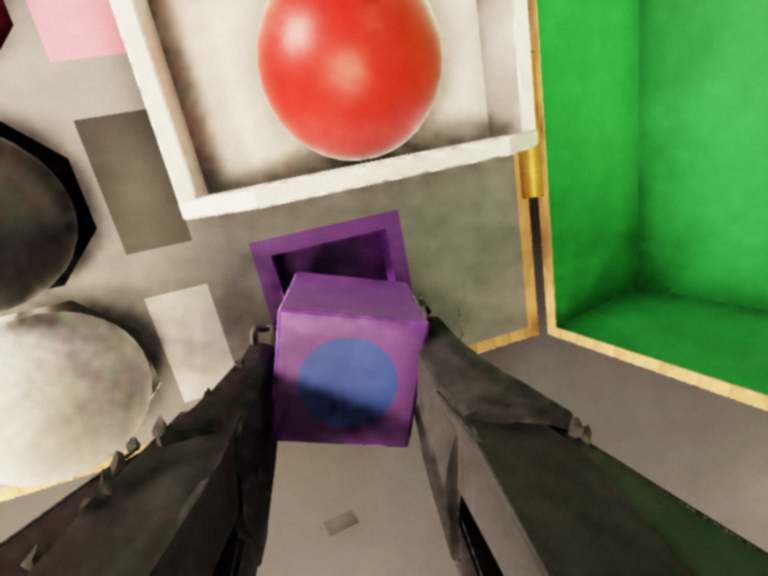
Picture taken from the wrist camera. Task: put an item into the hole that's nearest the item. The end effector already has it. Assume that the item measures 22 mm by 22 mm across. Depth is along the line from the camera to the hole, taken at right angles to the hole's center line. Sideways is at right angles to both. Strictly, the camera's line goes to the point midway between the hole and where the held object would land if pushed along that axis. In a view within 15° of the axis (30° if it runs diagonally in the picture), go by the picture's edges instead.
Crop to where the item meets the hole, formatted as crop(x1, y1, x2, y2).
crop(210, 180, 500, 470)
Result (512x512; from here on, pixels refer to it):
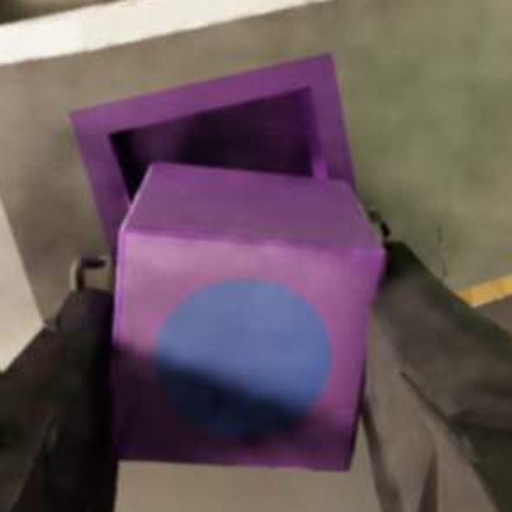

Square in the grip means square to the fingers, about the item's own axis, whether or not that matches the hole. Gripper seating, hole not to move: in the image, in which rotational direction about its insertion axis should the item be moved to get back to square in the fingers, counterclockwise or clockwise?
Counterclockwise

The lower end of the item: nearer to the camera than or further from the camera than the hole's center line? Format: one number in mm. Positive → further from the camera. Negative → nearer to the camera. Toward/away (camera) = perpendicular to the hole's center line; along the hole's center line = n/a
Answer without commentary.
3.2

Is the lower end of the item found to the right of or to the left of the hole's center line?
left

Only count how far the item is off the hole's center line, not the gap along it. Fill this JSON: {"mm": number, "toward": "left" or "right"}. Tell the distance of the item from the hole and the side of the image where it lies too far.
{"mm": 2.3, "toward": "left"}

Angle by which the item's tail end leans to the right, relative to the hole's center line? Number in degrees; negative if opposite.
-9.0

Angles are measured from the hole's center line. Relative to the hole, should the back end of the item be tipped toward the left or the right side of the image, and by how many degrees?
Toward the right side, 9.0 degrees

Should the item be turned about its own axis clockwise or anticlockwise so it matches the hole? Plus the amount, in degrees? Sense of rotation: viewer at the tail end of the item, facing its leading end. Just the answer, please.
17.3° anticlockwise

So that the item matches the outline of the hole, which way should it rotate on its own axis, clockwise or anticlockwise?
anticlockwise

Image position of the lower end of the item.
(241, 263)

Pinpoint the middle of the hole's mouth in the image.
(233, 206)

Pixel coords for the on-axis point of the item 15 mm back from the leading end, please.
(242, 322)

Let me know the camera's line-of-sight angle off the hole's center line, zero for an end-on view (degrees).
18.6

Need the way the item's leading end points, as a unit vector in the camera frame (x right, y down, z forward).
[-0.09, -0.28, 0.96]

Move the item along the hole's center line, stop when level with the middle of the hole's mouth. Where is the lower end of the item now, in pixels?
(228, 236)

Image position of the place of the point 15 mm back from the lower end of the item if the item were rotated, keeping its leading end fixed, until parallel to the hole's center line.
(268, 318)
